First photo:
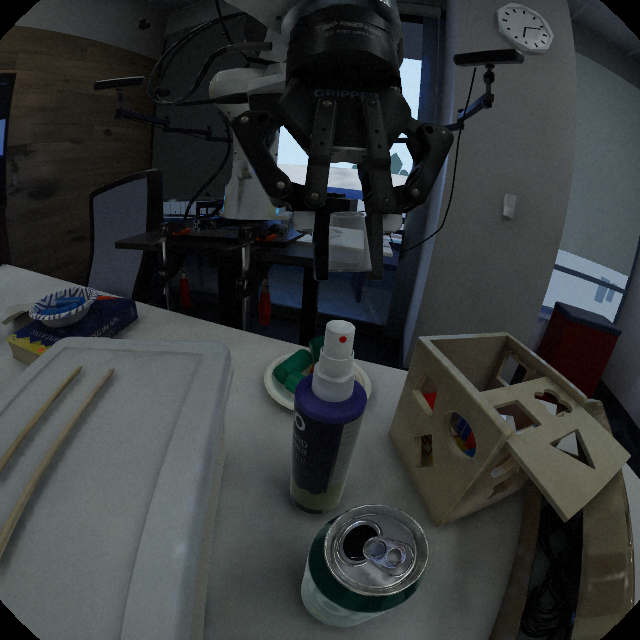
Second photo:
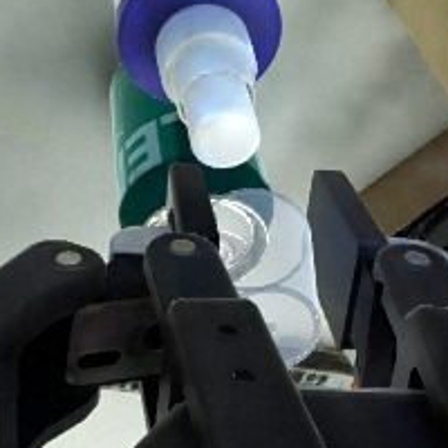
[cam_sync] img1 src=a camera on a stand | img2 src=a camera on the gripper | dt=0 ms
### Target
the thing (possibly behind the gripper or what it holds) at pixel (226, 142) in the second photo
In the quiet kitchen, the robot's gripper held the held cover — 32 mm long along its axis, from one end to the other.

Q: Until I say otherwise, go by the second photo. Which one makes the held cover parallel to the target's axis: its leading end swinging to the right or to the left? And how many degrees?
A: 1° left

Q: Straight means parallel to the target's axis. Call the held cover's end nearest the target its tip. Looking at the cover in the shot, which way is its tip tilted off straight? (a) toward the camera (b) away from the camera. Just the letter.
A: b

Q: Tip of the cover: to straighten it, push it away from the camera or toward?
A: Toward

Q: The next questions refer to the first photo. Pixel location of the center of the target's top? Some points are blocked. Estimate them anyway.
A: (340, 325)

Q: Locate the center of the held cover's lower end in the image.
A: (348, 270)

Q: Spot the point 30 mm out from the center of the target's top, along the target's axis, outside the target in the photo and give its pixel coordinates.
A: (347, 277)

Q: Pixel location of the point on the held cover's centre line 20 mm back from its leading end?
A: (347, 234)

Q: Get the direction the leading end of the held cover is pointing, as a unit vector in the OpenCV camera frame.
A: [0.03, 0.98, 0.22]

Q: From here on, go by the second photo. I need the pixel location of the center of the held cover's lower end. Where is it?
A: (250, 240)

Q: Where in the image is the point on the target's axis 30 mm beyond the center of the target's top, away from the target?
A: (247, 225)

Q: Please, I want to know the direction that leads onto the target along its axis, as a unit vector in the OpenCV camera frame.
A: [-0.05, -0.62, 0.78]

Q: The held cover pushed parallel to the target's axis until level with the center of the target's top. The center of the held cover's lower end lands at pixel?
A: (226, 143)

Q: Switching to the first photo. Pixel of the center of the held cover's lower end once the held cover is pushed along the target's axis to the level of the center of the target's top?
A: (341, 326)
